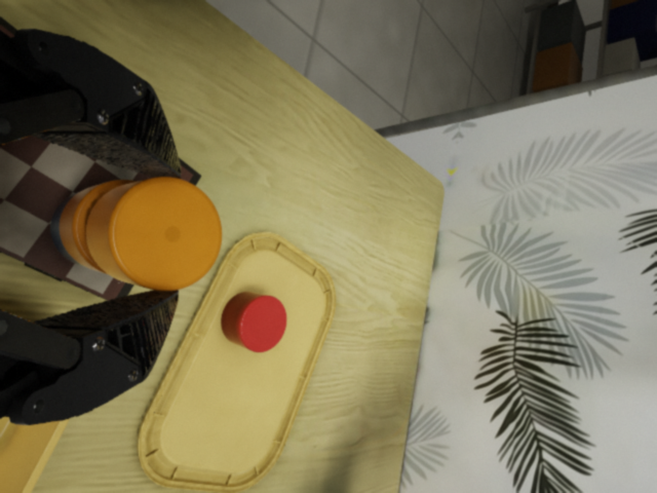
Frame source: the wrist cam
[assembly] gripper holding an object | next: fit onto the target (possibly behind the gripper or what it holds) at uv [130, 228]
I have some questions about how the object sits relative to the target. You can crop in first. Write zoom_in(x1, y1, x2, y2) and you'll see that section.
zoom_in(10, 100, 220, 310)
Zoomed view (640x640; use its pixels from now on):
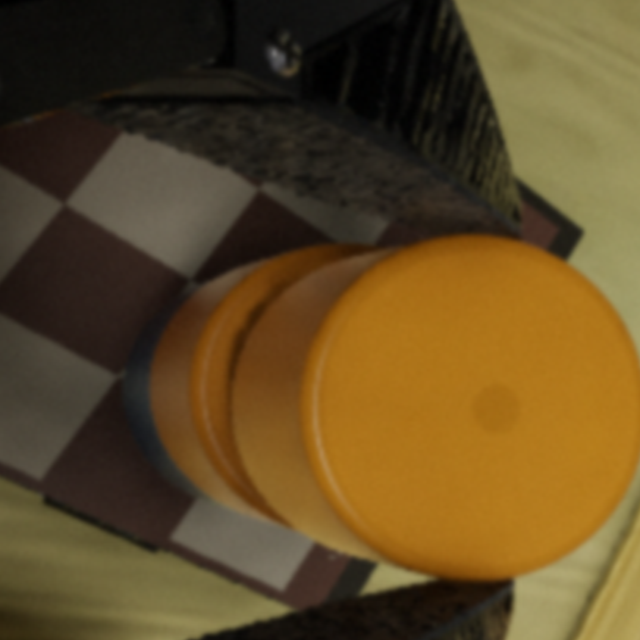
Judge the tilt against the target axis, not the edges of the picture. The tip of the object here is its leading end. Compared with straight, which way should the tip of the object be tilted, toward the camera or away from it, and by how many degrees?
Away from the camera, 2°
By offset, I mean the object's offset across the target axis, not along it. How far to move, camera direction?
2.6 mm toward the camera.
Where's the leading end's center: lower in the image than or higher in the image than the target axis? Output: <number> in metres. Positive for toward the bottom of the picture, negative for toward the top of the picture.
0.0026
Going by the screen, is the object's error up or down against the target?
The error is down on the screen.
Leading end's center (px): (404, 407)
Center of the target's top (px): (367, 392)
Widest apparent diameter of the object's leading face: 321 px
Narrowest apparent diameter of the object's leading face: 303 px
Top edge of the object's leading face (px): (405, 255)
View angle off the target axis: 17°
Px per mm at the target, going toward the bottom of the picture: 5.5
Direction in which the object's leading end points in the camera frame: [-0.72, -0.03, 0.69]
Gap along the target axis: 0.0110 m
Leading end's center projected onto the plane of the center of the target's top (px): (382, 406)
